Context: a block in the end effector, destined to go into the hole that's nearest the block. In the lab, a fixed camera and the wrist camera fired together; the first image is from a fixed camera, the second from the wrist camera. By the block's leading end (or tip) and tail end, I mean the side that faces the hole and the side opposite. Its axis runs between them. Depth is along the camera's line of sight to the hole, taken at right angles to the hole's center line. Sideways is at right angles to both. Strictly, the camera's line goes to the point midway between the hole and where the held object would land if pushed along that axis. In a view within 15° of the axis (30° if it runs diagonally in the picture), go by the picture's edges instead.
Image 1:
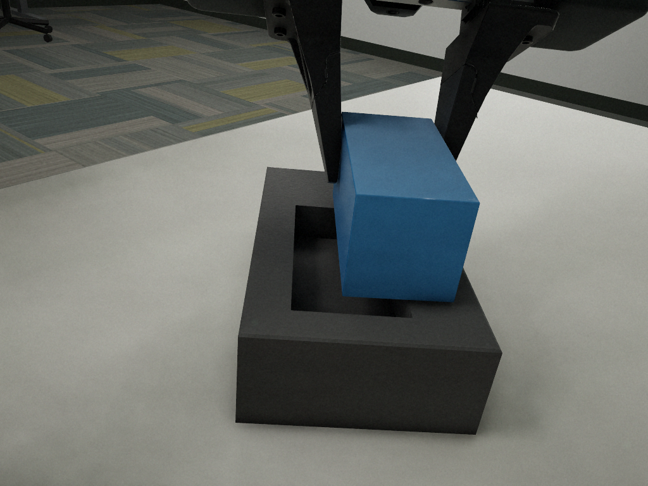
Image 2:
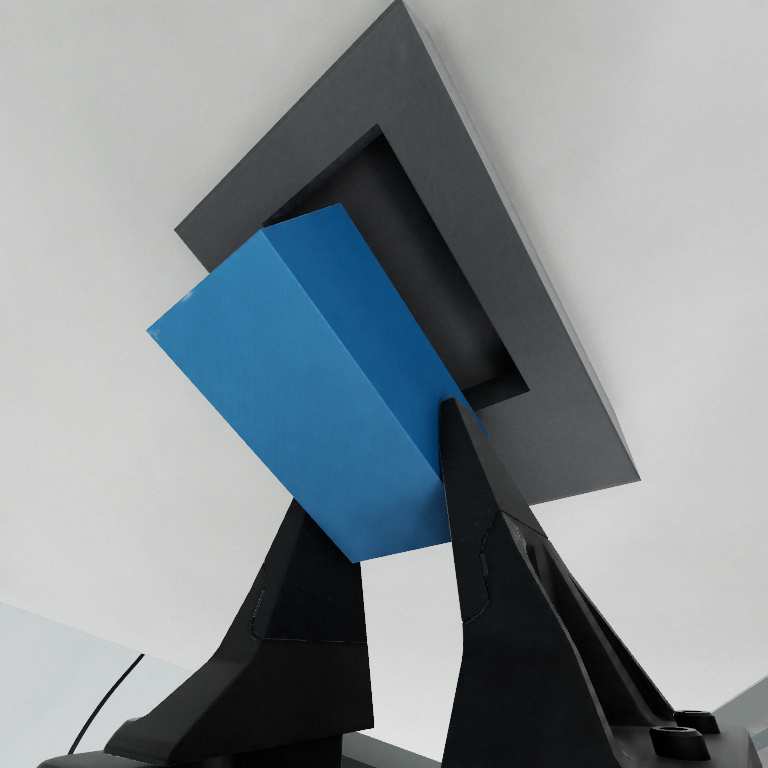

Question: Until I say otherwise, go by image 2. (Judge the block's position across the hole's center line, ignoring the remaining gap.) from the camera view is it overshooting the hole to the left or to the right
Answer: to the left
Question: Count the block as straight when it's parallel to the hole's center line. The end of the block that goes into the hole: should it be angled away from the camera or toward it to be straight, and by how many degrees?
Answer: Toward the camera, 1.5°
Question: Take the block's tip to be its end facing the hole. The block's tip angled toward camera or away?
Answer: away
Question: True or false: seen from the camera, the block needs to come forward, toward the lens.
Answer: True
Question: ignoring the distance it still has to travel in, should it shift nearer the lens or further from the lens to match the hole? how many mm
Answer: nearer the lens, 18 mm
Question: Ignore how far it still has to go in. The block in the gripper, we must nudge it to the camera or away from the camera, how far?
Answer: To the camera, 18 mm.
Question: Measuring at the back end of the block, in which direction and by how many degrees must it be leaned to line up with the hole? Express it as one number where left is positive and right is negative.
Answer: -1.7°
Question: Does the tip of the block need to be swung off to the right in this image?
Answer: No.
